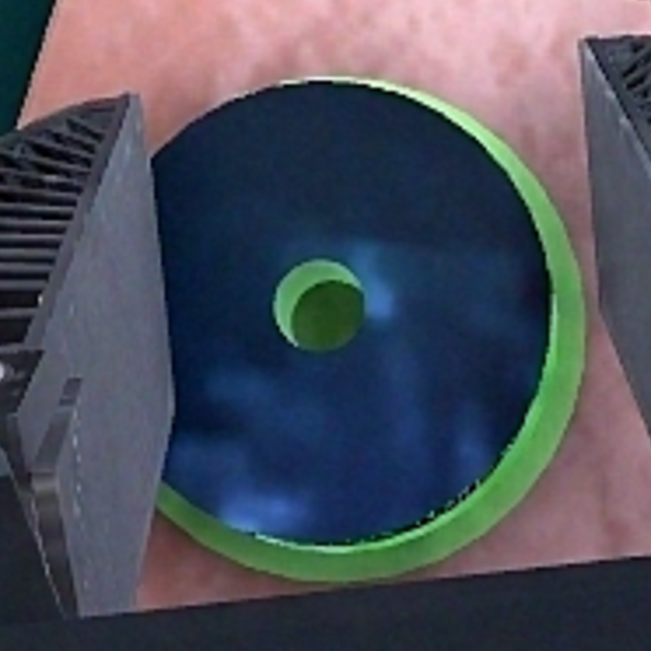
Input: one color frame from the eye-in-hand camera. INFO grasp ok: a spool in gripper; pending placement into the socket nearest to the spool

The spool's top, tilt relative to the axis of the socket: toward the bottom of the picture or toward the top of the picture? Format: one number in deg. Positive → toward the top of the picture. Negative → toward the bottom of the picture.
3
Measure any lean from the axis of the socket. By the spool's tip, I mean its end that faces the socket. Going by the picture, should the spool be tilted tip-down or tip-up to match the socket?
tip-up
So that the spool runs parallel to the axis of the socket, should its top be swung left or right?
Right
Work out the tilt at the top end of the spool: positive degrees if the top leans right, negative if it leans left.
-7°
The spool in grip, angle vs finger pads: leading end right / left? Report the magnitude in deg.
2° right
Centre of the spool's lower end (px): (332, 322)
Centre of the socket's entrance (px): (336, 323)
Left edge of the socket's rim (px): (113, 323)
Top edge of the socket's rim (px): (337, 104)
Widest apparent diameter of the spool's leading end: 431 px
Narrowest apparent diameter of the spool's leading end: 422 px
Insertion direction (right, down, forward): [-0.05, 0.18, 0.98]
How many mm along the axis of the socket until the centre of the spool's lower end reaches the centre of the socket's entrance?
Hard to tell when looking along the axis: roughly 0 to 11 mm. A side view would help.
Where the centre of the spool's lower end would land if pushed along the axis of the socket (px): (330, 325)
